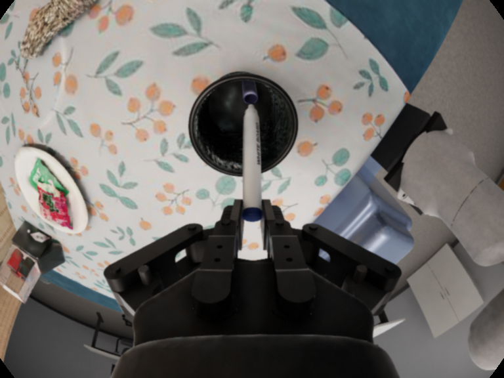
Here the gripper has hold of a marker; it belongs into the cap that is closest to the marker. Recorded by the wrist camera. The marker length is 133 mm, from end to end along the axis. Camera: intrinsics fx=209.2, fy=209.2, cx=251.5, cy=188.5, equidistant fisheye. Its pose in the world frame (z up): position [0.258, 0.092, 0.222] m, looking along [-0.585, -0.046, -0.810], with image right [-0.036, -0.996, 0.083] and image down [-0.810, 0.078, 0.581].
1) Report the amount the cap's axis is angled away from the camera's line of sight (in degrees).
43 degrees
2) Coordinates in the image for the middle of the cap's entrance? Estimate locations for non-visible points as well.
(250, 98)
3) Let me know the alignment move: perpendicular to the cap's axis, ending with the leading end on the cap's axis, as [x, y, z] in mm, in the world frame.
[2.9, 0.2, 1.8]
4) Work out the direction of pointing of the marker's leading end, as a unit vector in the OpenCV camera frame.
[-0.01, -0.86, 0.52]
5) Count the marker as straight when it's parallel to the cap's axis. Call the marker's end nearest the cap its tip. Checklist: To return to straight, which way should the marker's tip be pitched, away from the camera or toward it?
The tip should be pitched 9° toward the camera.
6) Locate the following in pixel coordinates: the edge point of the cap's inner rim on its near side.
(250, 94)
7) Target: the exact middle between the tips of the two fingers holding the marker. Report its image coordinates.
(252, 214)
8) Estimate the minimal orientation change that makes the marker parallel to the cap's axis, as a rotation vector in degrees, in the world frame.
[4, -9, 2]
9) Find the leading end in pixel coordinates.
(251, 103)
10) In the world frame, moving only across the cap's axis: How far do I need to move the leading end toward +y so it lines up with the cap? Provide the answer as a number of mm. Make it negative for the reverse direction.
0.2
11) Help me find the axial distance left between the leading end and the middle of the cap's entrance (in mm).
3.6 mm
